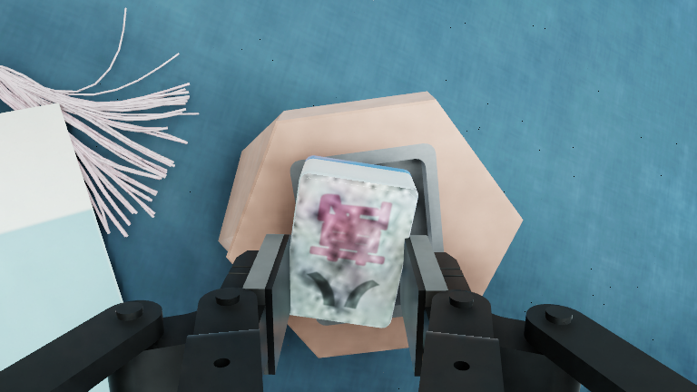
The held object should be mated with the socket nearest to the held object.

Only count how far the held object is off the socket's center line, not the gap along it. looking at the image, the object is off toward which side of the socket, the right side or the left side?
the left side

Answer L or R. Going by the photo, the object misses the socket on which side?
L

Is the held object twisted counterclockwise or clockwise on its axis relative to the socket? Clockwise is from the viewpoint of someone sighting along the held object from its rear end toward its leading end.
clockwise

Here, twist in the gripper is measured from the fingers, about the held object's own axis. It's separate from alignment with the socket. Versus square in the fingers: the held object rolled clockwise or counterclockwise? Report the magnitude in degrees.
clockwise, 8.7°

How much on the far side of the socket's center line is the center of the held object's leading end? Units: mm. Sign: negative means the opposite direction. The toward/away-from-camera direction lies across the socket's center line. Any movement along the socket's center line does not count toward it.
-5.0

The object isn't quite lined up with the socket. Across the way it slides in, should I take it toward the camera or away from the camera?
away

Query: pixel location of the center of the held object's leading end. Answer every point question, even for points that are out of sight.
(348, 228)

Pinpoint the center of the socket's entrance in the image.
(372, 239)

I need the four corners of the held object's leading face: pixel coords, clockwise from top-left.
(306, 153), (412, 169), (386, 297), (288, 282)

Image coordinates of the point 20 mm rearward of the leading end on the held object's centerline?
(347, 252)

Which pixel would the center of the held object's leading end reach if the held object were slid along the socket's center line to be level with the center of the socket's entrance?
(348, 225)
